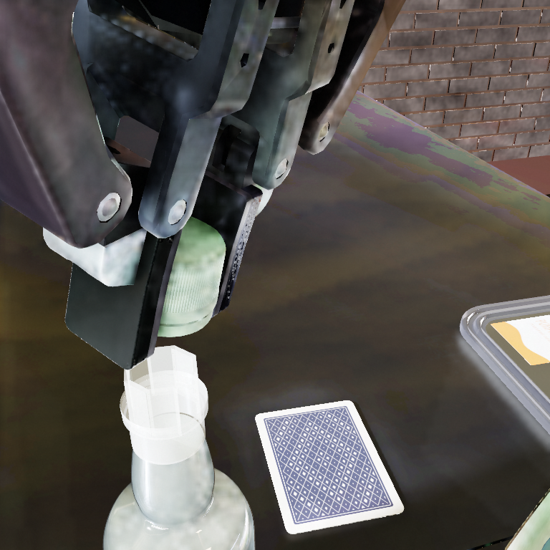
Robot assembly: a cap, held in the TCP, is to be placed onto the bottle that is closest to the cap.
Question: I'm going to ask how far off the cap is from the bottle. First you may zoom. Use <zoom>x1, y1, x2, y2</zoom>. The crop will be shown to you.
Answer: <zoom>70, 230, 280, 440</zoom>
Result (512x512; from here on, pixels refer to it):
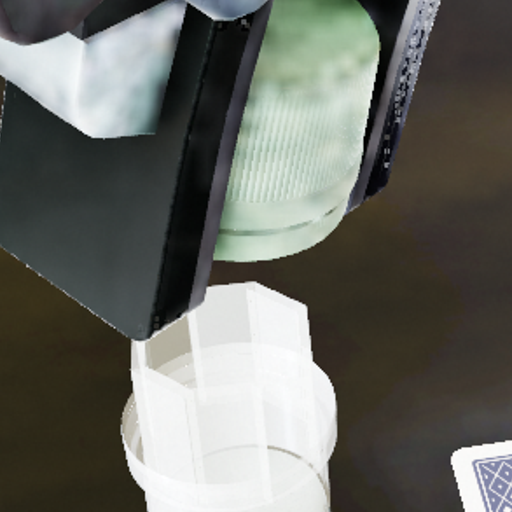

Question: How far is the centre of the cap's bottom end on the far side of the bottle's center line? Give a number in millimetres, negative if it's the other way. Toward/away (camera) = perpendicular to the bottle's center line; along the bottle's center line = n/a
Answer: -3

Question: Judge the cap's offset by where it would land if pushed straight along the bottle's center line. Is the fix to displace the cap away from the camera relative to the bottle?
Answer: Yes

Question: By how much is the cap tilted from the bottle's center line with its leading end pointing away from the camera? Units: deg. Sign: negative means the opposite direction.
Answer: +5
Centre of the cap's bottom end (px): (225, 183)
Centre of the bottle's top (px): (221, 337)
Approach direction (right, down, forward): [0.00, 0.87, 0.50]
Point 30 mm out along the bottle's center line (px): (193, 101)
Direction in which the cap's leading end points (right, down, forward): [-0.22, 0.82, 0.53]
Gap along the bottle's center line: 22 mm
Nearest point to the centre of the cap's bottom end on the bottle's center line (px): (201, 169)
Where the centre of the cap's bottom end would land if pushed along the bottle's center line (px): (243, 352)
